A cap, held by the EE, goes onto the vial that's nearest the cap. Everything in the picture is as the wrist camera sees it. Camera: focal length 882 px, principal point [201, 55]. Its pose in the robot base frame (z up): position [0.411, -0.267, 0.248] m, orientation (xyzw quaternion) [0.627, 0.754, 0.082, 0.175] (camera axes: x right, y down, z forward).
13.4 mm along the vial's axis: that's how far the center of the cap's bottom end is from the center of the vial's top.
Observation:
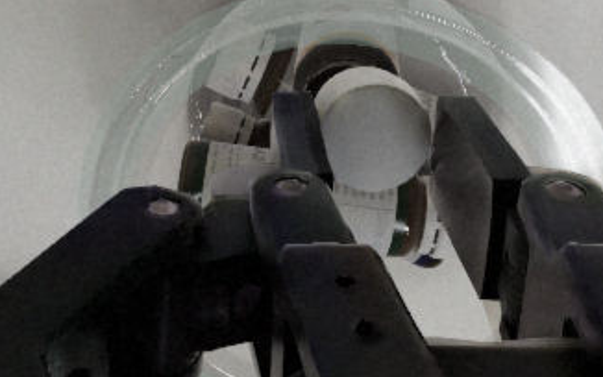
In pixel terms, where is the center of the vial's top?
[345, 105]
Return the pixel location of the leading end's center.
[362, 116]
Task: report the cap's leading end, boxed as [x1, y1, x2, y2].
[311, 66, 414, 165]
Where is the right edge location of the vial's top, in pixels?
[389, 105]
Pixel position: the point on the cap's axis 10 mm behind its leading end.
[371, 132]
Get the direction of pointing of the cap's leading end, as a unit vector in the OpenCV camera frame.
[0.02, -0.24, 0.97]
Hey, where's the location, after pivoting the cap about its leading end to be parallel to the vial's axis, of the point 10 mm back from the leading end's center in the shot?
[363, 138]
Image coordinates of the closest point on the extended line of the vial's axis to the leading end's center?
[344, 131]
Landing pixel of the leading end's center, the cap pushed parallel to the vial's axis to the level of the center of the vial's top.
[362, 90]
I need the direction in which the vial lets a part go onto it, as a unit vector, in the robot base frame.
[0.00, 0.00, -1.00]
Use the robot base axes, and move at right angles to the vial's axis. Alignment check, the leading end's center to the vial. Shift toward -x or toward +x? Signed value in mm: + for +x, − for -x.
4.0
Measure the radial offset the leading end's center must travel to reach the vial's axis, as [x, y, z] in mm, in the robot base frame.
[4.0, -2.7, 0.0]
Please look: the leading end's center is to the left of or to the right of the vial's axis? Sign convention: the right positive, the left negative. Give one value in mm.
3.5
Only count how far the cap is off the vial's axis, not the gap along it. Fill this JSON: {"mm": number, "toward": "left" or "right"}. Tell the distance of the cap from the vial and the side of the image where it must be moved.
{"mm": 3.5, "toward": "left"}
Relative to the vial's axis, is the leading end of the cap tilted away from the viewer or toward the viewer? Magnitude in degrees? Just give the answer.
away, 6.2 degrees
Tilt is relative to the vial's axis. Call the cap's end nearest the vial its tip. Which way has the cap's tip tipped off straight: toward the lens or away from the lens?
Away from the lens, by 6.2°.
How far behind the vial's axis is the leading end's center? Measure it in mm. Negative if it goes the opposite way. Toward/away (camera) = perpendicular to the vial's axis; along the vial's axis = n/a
-3.4
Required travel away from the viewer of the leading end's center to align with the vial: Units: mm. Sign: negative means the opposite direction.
3.4
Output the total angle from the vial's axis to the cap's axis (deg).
10.3 degrees
